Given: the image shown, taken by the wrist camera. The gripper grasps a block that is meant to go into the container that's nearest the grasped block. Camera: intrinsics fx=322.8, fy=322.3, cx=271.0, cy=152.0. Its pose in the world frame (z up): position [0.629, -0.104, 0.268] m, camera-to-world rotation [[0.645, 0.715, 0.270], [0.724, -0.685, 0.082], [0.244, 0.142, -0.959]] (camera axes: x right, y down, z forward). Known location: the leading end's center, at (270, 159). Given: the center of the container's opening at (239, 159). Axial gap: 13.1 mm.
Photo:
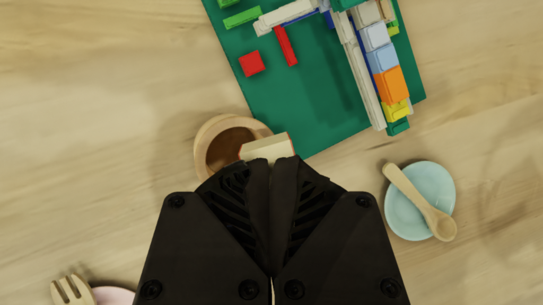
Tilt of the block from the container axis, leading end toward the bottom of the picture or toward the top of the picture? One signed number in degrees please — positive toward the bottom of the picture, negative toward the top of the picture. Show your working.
Leading end at (270, 159)
20 mm back along its center line: (271, 167)
If it were straight, that would be at (279, 164)
The difference has a component of 2.3 px toward the bottom of the picture
At about 1.7 px/mm, that's 2.3 / 1.7 = 1.4 mm
Its tail end leans asin(1.4 / 20) = 4° that way, so its leading end points toward the top of the picture
=> -4
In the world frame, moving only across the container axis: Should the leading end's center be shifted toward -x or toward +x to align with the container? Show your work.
Move to the right ≈ -18.0 mm, along [0.67, 0.75, 0.00]
Move toward the bottom of the picture ≈ 1.9 mm, along [0.75, -0.67, 0.00]
x: -18.0 × 0.67 + 1.9 × 0.75 = -10.6 mm
=> -x
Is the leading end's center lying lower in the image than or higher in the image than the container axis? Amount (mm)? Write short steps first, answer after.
Leading end at (270, 159), container at (239, 159)
Gap along the axis ≈ 13.1 mm
Pushed straight in, it lands at (266, 156)
Its miss has a component of 2.8 px toward the top of the picture
Scale that way ≈ 1.47 px/mm
Offset = 2.8 / 1.47 = 1.9 mm
=> 1.9 mm higher
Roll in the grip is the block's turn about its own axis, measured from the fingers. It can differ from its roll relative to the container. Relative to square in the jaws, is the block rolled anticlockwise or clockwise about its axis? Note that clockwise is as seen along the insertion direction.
Anticlockwise
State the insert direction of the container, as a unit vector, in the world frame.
[0.00, 0.00, -1.00]
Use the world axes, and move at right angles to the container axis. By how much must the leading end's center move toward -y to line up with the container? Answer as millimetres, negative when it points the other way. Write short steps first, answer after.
Move to the right ≈ -18.0 mm, along [0.67, 0.75, 0.00]
Move toward the bottom of the picture ≈ 1.9 mm, along [0.75, -0.67, 0.00]
y: -18.0 × 0.75 + 1.9 × -0.67 = -14.8 mm
=> 14.8
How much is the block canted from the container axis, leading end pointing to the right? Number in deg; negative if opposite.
13
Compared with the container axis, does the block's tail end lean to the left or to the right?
Left
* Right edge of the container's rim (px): (272, 158)
